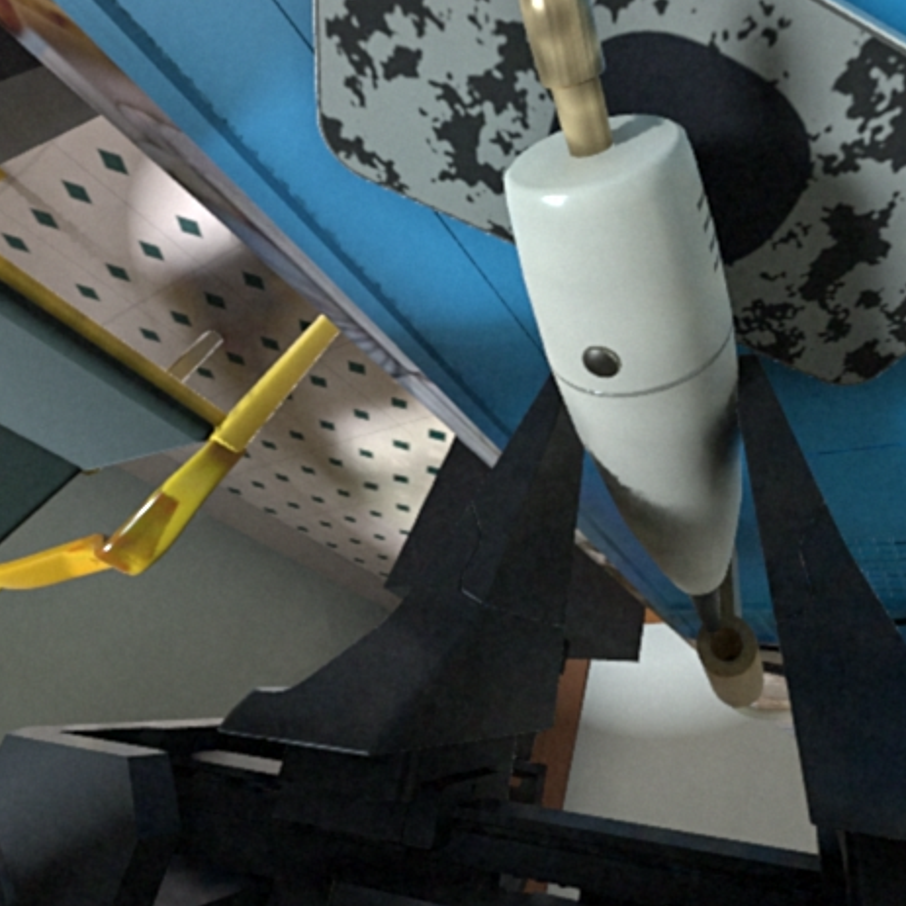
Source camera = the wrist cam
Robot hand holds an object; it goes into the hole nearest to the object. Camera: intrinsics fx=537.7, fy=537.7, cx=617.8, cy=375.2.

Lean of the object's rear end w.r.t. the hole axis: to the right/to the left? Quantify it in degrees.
2 degrees right

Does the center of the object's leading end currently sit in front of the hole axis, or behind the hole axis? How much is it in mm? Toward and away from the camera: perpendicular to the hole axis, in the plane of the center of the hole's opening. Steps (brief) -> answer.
Leading end at (711, 623), hole at (725, 644)
Gap along the axis ≈ 2.1 mm
Pushed straight in, it lands at (712, 626)
Its miss has a component of 21.3 px away from the viewer
Scale that way ≈ 3.02 px/mm
Offset = 21.3 / 3.02 = 7.1 mm
Final answer: 7.1 mm behind

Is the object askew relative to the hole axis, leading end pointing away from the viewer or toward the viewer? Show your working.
If it were straight, the object would be seen about 21° from end-on
It's seen about 23° from end-on
Its rear end leans 23 - 21 = 2° away from the viewer, so its leading end points toward the viewer
Final answer: Toward

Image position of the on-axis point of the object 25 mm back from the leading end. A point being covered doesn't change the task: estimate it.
(703, 591)

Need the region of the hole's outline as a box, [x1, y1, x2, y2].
[709, 626, 742, 662]

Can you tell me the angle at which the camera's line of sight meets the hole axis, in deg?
19

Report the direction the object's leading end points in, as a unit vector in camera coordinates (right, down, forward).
[0.22, 0.72, 0.65]

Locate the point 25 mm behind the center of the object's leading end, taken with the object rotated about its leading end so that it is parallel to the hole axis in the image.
(701, 594)

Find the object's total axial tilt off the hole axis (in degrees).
3
